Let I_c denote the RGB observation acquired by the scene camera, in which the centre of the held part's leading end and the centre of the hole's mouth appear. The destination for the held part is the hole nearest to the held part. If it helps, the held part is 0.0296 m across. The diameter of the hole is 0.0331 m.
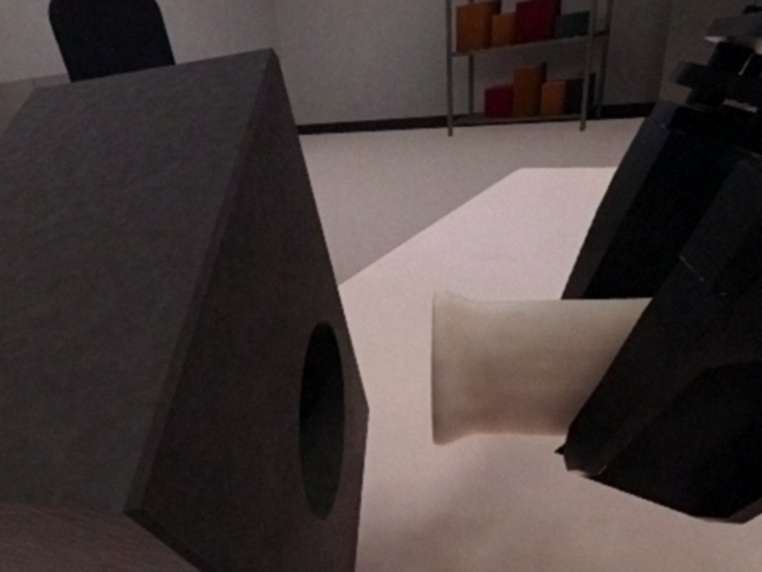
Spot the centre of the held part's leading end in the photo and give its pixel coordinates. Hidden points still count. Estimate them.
[433, 367]
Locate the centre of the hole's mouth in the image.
[325, 419]
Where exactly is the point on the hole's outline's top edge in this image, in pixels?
[326, 320]
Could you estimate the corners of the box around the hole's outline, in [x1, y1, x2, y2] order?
[299, 320, 344, 521]
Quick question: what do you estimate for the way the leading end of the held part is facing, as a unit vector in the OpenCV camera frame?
[-0.96, -0.01, 0.27]
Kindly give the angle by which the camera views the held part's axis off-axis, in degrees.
89
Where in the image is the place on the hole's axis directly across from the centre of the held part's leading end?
[428, 421]
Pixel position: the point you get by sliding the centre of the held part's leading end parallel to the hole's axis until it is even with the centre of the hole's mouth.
[346, 367]
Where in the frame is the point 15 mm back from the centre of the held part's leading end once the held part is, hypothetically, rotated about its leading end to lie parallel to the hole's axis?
[517, 366]
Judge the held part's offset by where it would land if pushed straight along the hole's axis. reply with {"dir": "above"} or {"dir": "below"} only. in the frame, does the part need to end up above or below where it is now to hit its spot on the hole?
{"dir": "below"}
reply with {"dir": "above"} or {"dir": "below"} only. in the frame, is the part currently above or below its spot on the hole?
{"dir": "above"}
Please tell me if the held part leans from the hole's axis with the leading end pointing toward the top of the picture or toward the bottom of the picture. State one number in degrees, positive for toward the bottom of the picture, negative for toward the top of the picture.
-1
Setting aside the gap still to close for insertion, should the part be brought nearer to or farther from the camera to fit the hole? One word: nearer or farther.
nearer
